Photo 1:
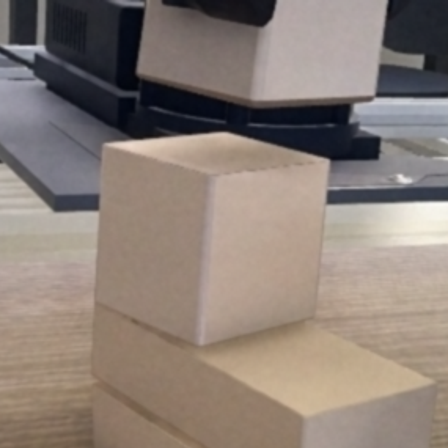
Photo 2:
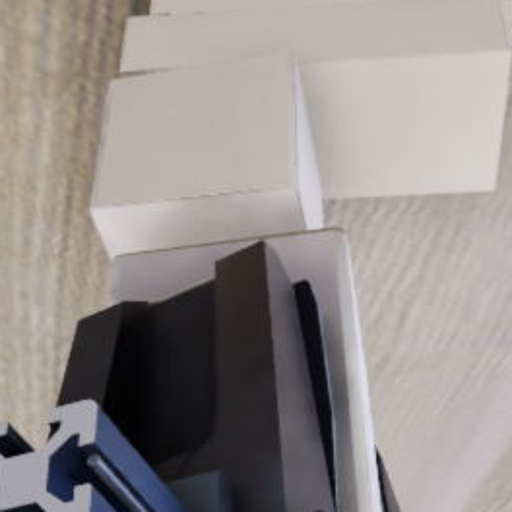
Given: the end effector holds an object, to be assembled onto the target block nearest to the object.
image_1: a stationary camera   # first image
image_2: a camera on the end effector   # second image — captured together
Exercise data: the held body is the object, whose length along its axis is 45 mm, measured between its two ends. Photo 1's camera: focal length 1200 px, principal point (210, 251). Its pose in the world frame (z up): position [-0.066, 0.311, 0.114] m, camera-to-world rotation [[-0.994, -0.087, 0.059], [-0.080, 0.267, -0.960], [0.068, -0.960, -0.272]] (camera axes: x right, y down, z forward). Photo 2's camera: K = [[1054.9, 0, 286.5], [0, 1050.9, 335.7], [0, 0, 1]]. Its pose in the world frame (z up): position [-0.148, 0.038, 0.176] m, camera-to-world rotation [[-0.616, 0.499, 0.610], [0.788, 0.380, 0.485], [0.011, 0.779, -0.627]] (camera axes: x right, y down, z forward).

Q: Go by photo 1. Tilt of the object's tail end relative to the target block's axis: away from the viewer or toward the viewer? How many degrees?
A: 0°

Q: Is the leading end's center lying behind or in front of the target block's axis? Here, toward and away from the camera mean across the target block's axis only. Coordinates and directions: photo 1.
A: In front

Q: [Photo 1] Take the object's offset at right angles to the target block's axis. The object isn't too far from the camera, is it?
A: No, it isn't.

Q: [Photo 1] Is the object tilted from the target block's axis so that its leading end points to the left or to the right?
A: Left

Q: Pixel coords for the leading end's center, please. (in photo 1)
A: (254, 90)

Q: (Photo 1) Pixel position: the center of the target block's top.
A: (218, 151)

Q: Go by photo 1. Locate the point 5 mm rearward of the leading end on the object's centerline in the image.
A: (257, 61)

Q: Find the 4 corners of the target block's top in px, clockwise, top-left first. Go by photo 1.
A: (100, 143), (225, 131), (335, 159), (209, 176)

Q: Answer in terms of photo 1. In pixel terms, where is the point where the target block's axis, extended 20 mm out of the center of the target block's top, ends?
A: (226, 38)

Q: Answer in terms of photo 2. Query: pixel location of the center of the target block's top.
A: (215, 271)

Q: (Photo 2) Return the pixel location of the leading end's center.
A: (245, 315)

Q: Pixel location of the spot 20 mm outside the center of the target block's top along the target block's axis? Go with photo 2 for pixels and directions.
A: (210, 382)

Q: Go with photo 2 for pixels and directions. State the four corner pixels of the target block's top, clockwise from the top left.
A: (86, 208), (298, 181), (327, 326), (145, 346)

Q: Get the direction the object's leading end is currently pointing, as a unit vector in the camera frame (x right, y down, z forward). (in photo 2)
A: [-0.03, -0.76, 0.64]

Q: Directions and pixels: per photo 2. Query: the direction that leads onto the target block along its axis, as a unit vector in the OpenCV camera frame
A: [-0.01, -0.78, 0.63]

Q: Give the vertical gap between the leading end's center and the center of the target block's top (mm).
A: 11.6 mm

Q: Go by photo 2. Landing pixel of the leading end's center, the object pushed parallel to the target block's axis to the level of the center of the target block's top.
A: (246, 253)

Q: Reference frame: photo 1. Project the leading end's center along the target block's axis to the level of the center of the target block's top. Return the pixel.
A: (249, 155)
